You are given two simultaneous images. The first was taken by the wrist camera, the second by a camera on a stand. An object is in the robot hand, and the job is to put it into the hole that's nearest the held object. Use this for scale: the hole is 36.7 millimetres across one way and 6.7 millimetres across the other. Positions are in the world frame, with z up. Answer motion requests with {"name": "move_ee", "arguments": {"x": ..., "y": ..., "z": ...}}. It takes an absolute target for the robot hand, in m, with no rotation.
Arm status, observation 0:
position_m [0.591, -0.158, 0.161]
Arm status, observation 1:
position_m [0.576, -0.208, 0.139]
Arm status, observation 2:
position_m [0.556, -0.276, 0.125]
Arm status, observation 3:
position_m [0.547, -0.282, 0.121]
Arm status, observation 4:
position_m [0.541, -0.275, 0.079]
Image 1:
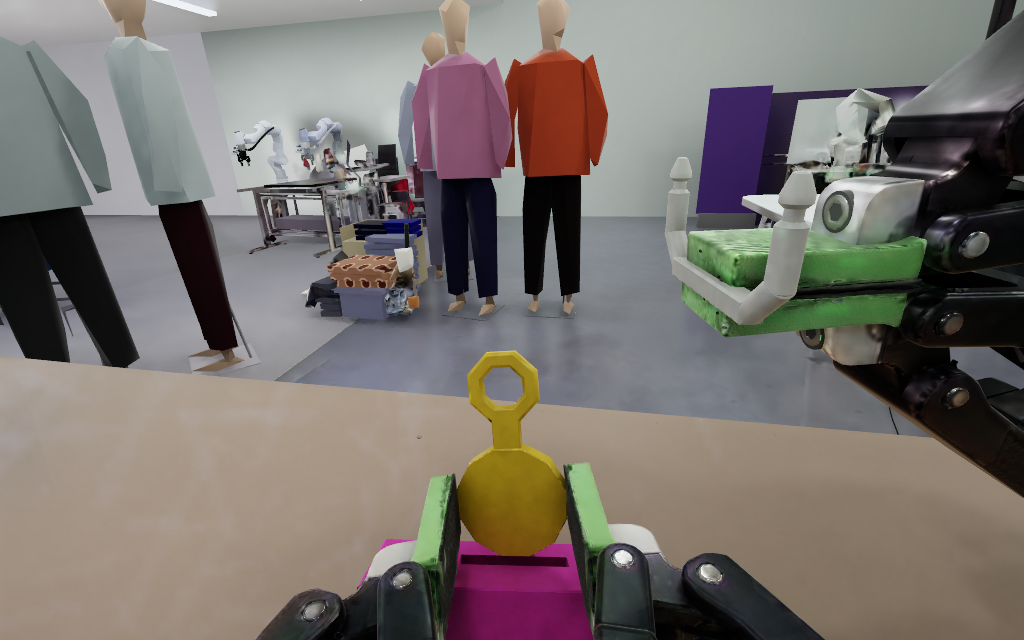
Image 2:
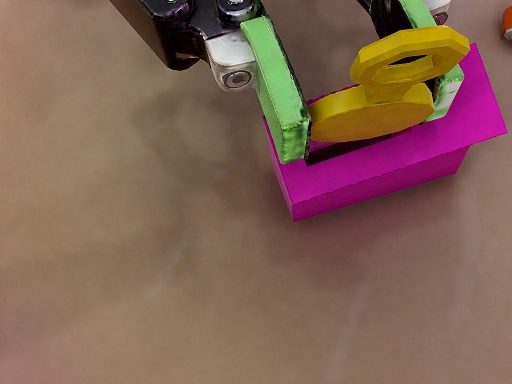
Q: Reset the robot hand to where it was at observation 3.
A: {"name": "move_ee", "arguments": {"x": 0.547, "y": -0.282, "z": 0.121}}
